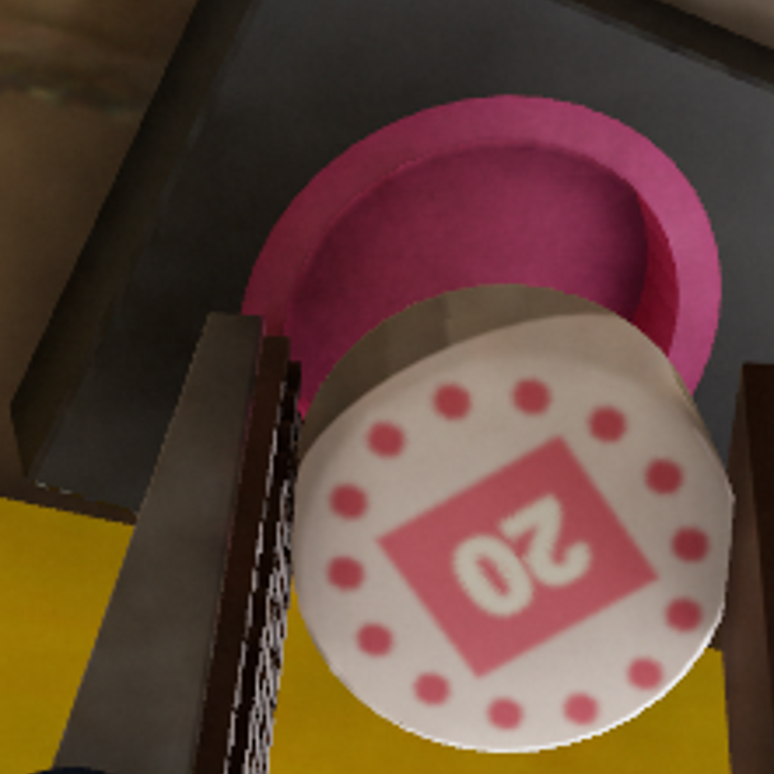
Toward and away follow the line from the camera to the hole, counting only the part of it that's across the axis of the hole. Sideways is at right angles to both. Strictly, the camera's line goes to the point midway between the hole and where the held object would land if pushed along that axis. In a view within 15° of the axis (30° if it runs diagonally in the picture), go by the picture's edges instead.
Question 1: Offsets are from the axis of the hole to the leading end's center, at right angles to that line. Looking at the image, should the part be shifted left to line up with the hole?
No

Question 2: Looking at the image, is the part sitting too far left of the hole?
Yes

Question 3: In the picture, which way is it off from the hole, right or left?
left

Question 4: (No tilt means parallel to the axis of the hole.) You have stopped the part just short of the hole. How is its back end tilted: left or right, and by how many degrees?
Left, 5.3°

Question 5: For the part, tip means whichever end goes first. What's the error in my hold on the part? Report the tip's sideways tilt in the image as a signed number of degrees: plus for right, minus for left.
5.3°

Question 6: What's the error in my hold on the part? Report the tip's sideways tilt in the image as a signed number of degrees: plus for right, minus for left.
5.3°

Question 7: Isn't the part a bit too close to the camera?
No

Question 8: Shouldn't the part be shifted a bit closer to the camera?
Yes

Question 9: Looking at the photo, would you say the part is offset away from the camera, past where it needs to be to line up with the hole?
Yes

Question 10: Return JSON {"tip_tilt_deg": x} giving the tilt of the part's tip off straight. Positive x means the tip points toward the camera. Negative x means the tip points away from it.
{"tip_tilt_deg": -12.7}
